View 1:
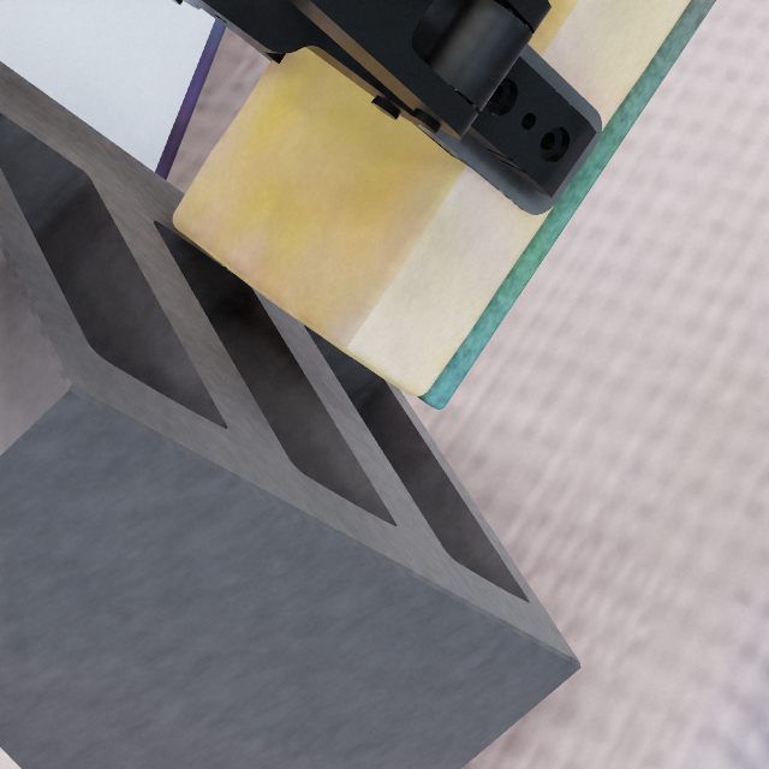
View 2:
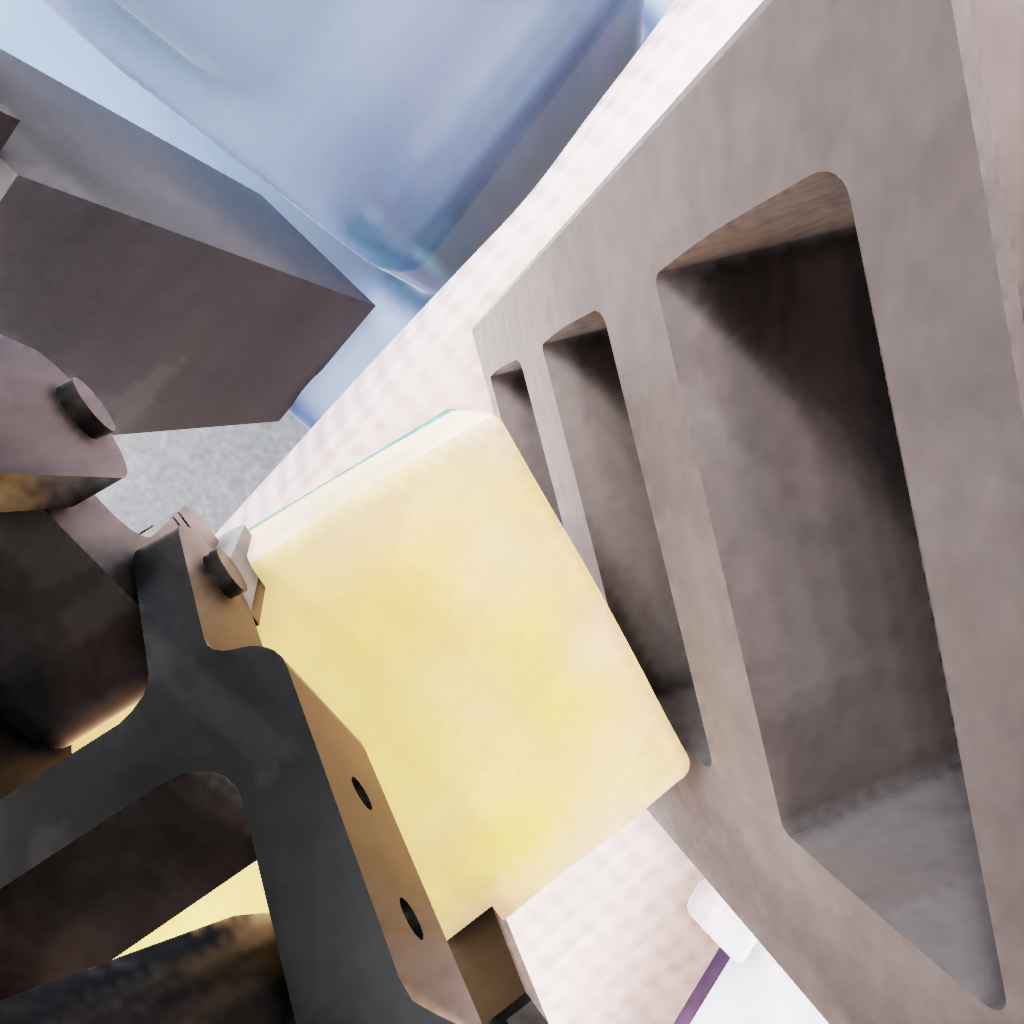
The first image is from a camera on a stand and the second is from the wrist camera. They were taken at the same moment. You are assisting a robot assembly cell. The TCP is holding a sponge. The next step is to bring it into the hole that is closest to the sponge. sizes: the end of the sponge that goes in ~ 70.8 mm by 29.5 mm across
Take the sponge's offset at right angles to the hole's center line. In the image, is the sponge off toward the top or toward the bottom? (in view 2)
Bottom
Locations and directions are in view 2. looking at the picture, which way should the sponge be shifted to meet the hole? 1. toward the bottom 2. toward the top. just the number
2
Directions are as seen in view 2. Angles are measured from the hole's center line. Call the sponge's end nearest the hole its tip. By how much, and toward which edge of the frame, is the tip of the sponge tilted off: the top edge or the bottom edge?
16.0° toward the top edge
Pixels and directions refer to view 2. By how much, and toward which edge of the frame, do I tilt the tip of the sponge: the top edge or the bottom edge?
16.0° toward the bottom edge
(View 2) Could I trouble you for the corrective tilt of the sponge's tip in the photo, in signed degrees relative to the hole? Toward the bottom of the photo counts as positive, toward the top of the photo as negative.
+16.0°
